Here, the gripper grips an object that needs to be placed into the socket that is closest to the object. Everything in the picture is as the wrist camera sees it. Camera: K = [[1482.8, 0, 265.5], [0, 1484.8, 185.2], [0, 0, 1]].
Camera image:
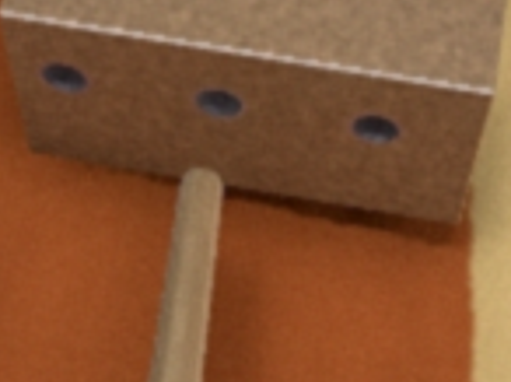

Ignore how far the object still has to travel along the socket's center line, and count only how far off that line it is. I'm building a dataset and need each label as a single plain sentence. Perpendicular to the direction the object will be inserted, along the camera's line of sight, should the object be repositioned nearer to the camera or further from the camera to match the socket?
It should be repositioned further from the camera.

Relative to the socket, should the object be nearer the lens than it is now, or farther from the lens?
Farther

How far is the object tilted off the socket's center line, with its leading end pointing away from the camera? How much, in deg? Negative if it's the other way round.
17

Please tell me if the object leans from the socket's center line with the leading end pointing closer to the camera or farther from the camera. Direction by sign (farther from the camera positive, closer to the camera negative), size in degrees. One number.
17

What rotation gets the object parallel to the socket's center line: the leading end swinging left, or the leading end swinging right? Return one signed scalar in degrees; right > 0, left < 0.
4

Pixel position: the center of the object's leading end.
[202, 179]

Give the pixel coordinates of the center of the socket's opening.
[218, 103]

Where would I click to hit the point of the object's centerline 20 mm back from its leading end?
[186, 301]

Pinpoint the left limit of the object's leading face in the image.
[181, 175]

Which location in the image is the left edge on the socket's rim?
[195, 97]

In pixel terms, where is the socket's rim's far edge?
[215, 115]

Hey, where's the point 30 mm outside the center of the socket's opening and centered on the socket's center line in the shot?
[169, 308]

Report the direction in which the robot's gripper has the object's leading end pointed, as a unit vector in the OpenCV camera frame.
[0.06, -0.69, 0.72]

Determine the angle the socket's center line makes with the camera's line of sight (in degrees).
58

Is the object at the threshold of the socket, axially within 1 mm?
No

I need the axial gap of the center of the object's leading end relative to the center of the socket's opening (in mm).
14.3

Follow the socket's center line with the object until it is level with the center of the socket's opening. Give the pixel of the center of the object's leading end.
[225, 84]

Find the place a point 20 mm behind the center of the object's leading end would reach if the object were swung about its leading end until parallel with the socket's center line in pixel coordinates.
[167, 325]

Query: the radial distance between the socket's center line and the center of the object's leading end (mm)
4.7
